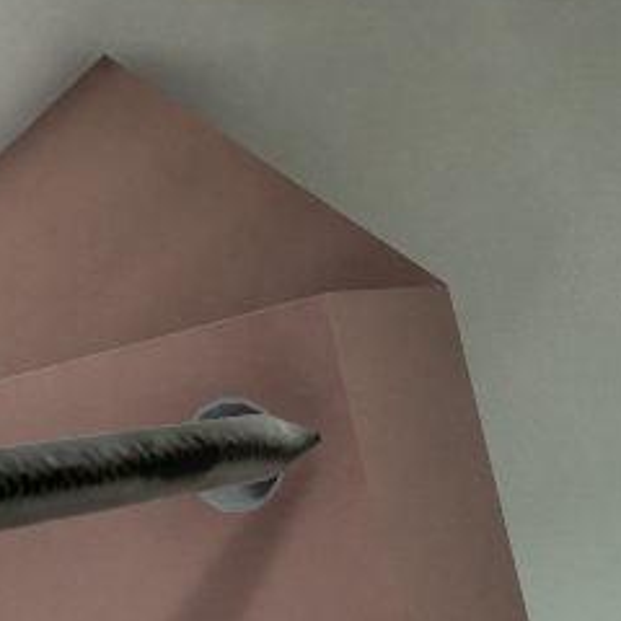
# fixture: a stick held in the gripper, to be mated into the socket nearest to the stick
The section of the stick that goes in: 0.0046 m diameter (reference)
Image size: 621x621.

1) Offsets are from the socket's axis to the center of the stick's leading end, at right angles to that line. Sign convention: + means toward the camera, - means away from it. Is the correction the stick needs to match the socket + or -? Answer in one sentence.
The correction is -.
